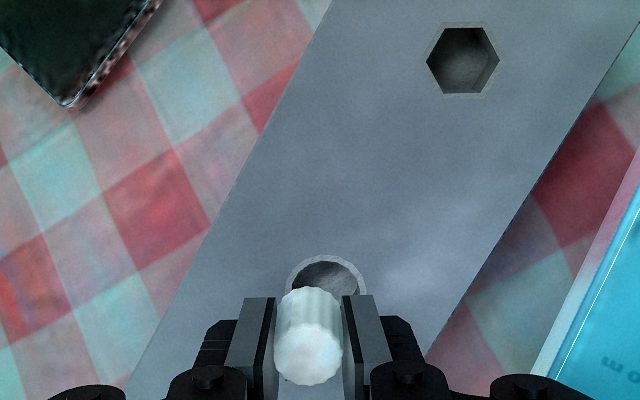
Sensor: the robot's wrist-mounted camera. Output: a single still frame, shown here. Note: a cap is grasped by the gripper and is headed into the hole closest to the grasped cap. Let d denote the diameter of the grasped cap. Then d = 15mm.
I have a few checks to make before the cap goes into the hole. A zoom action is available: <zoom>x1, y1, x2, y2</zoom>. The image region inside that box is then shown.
<zoom>190, 210, 380, 400</zoom>
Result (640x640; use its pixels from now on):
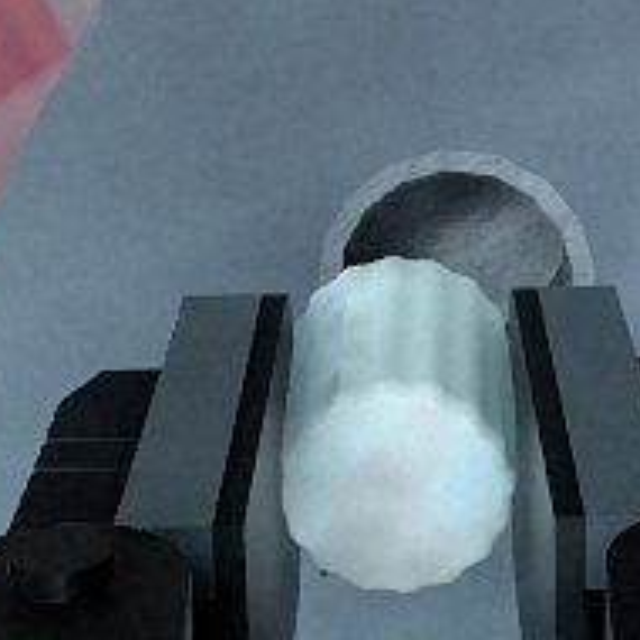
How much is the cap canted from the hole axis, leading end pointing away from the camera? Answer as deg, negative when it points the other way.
-4
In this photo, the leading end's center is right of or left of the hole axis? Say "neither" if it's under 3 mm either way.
left
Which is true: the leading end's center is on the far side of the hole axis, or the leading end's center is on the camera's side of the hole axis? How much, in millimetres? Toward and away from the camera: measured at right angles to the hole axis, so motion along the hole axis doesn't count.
camera's side, 0.2 mm
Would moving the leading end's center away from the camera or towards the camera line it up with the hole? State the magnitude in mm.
away, 0.2 mm
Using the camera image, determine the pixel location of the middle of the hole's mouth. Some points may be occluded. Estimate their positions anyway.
(456, 281)
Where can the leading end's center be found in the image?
(401, 353)
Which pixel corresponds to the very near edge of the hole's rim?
(461, 169)
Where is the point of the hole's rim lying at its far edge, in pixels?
(451, 390)
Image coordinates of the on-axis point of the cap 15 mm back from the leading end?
(397, 464)
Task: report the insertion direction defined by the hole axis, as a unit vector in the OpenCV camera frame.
[0.01, -0.24, 0.97]
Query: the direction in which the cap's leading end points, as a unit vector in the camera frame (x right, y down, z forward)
[0.00, -0.30, 0.95]
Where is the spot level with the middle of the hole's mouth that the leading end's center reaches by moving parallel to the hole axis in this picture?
(406, 277)
